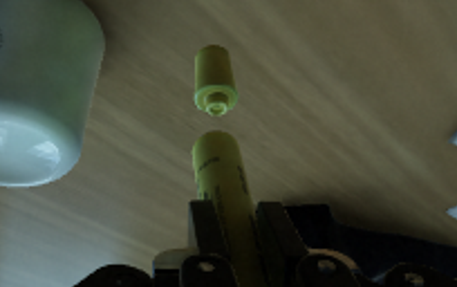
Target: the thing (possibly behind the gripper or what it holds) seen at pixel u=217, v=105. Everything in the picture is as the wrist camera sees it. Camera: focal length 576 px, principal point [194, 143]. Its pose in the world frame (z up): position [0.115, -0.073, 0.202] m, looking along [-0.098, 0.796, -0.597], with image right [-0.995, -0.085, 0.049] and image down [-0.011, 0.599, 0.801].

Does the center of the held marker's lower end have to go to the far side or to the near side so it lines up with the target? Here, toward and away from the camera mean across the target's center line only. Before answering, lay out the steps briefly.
Leading end at [215, 149], target at [217, 105]
Gap along the axis ≈ 24.5 mm
Pushed straight on, it lands at [211, 101]
Its miss has a component of 4.8 px to the near side
Scale that way ≈ 1.58 px/mm
Offset = 4.8 / 1.58 = 3.0 mm
Final answer: Far side
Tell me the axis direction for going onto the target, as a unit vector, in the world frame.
[0.00, 0.00, -1.00]
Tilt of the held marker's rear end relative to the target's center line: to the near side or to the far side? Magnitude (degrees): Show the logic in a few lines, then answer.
If it were straight, the held marker would be seen about 54° from end-on
It's seen about 32° from end-on
Its rear end leans 54 - 32 = 22° to the near side, so its leading end points to the far side
Final answer: 22° to the near side
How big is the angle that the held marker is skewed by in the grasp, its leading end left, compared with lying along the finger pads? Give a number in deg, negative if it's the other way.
-1
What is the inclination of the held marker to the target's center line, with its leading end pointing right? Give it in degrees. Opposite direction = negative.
-3
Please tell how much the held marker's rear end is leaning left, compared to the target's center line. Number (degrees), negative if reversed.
-3
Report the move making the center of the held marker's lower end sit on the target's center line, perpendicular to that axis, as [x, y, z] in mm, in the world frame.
[-2.7, 2.6, 0.0]
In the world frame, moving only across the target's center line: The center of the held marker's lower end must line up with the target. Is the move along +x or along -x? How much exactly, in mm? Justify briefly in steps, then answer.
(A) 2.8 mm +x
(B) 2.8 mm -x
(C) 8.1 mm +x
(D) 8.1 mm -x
Move right ≈ 2.3 mm, along [-0.99, -0.17, 0.00]
Move to the far side ≈ 3.0 mm, along [-0.17, 0.99, 0.00]
x: 2.3 × -0.99 + 3.0 × -0.17 = -2.8 mm
Final answer: B
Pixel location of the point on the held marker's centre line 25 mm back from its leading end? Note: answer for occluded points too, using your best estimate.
[222, 187]
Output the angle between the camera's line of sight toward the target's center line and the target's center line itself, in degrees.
50
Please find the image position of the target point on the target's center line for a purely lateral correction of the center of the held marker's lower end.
[221, 153]
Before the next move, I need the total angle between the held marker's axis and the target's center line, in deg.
22
